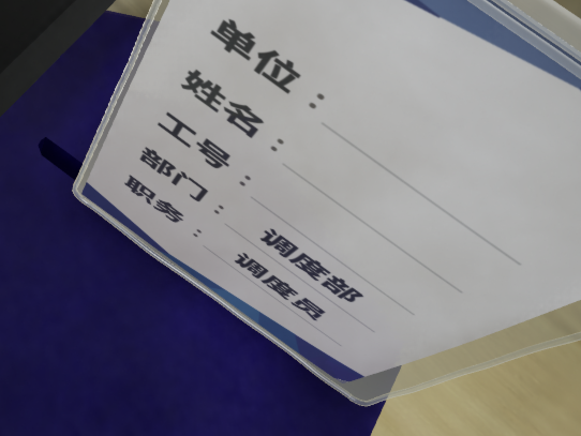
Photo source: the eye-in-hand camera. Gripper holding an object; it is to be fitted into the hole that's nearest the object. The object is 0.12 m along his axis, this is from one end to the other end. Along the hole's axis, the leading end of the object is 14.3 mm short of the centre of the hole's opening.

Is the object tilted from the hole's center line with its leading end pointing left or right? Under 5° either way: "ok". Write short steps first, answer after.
Leading end at (213, 298)
50 mm back along its center line: (317, 215)
If it were straight, that would be at (317, 220)
The difference has a component of 0.8 px right
At about 5.89 px/mm, that's 0.8 / 5.89 = 0.1 mm
Its back end leans asin(0.1 / 50) = 0° that way
Answer: ok
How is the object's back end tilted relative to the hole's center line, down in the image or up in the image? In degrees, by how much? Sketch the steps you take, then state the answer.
Leading end at (213, 298)
50 mm back along its center line: (317, 215)
If it were straight, that would be at (317, 220)
The difference has a component of 5.5 px up in the image
At about 6.07 px/mm, that's 5.5 / 6.07 = 0.9 mm
Its back end leans asin(0.9 / 50) = 1° that way, so its leading end points down in the image
Answer: Up, 1°
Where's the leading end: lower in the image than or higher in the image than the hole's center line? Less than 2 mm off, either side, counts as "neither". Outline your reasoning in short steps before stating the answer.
Leading end at (213, 298), hole at (173, 242)
Gap along the axis ≈ 14.3 mm
Pushed straight in, it lands at (193, 314)
Its miss has a component of 69.7 px down in the image
Scale that way ≈ 4.27 px/mm
Offset = 69.7 / 4.27 = 16.3 mm
Answer: Lower
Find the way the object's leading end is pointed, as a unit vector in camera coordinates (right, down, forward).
[-0.29, 0.44, 0.85]
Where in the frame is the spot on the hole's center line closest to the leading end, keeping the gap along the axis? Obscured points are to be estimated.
(192, 222)
